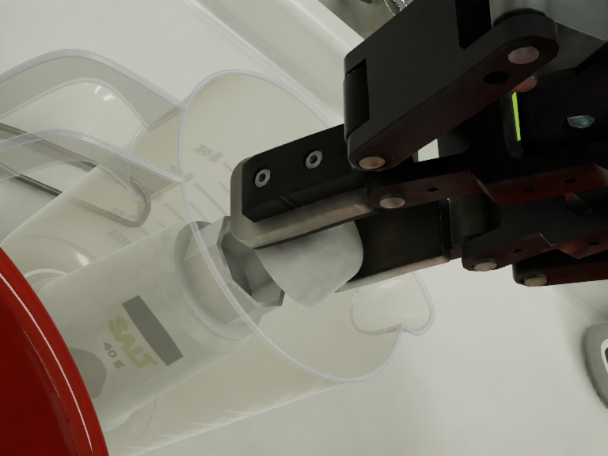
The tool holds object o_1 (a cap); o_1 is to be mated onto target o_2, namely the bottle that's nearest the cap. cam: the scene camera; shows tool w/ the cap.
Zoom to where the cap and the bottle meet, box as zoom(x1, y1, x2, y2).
zoom(180, 180, 360, 360)
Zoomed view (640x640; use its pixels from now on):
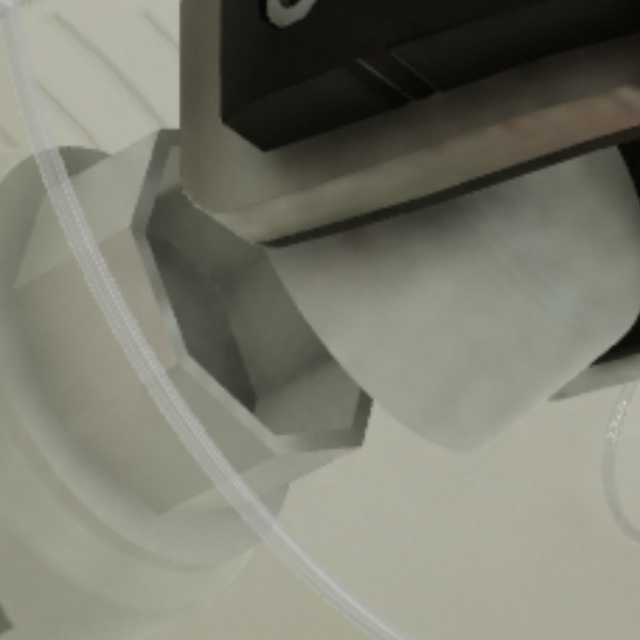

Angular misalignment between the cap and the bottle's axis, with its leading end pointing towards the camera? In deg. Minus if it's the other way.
10.9

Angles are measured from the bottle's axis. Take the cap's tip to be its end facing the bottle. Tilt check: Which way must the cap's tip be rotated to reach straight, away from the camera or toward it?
The tip must be rotated 10.9° away from the camera.

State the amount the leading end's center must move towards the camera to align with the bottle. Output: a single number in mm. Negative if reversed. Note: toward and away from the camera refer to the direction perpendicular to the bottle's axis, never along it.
4.8
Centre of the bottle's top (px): (261, 288)
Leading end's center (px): (367, 251)
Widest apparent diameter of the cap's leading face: 457 px
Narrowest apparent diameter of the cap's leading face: 170 px
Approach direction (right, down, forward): [-0.75, 0.40, 0.52]
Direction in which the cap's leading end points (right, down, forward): [-0.79, 0.50, 0.35]
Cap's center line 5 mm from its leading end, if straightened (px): (421, 223)
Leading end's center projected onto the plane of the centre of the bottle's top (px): (303, 286)
